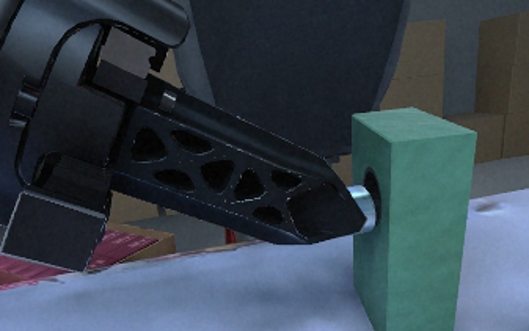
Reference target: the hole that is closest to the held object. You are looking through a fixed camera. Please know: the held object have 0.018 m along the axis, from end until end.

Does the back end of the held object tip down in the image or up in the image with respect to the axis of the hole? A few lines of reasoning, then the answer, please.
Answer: Leading end at (363, 208)
10 mm back along its center line: (338, 213)
If it were straight, that would be at (335, 211)
The difference has a component of 2.3 px down in the image
At about 2.79 px/mm, that's 2.3 / 2.79 = 0.8 mm
Its back end leans asin(0.8 / 10) = 5° that way, so its leading end points up in the image
So: down

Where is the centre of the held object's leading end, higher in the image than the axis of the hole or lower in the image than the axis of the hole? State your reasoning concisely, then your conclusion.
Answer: Leading end at (363, 208), hole at (371, 196)
Gap along the axis ≈ 4.2 mm
Pushed straight in, it lands at (374, 207)
Its miss has a component of 10.8 px down in the image
Scale that way ≈ 2.74 px/mm
Offset = 10.8 / 2.74 = 3.9 mm
So: lower

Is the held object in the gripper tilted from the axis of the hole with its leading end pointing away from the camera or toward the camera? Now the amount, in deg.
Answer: away, 14°

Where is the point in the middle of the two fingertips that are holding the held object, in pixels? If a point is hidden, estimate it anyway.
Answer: (345, 214)

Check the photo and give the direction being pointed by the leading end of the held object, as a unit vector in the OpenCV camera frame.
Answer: [0.95, -0.19, 0.25]

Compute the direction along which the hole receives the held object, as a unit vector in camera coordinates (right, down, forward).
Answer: [0.99, -0.12, 0.01]

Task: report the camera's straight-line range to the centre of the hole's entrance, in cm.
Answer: 14.5 cm

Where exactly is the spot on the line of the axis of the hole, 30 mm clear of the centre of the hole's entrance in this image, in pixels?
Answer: (290, 205)

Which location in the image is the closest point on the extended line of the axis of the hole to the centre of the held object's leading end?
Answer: (360, 197)
